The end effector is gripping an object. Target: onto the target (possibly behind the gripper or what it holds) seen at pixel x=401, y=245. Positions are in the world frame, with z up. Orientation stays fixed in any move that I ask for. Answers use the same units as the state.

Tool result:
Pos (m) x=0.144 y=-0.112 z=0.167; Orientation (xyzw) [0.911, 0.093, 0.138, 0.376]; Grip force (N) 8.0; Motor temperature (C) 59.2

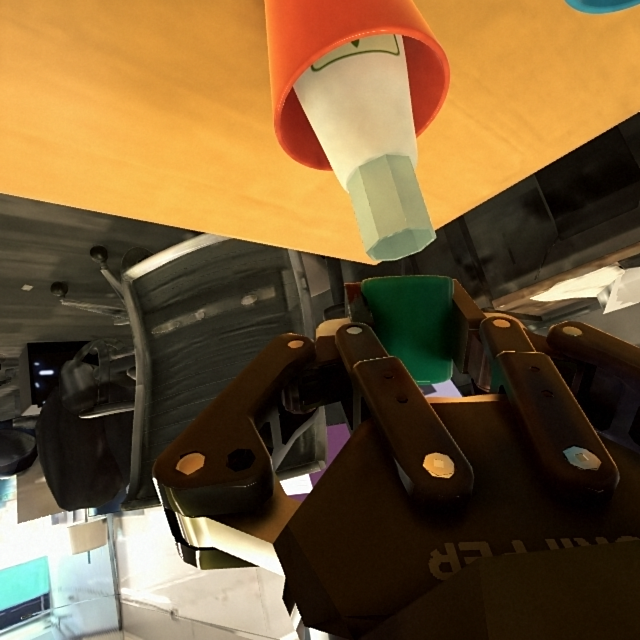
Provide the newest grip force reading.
8.0 N
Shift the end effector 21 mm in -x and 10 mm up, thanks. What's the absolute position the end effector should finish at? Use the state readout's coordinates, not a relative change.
x=0.123 y=-0.112 z=0.177
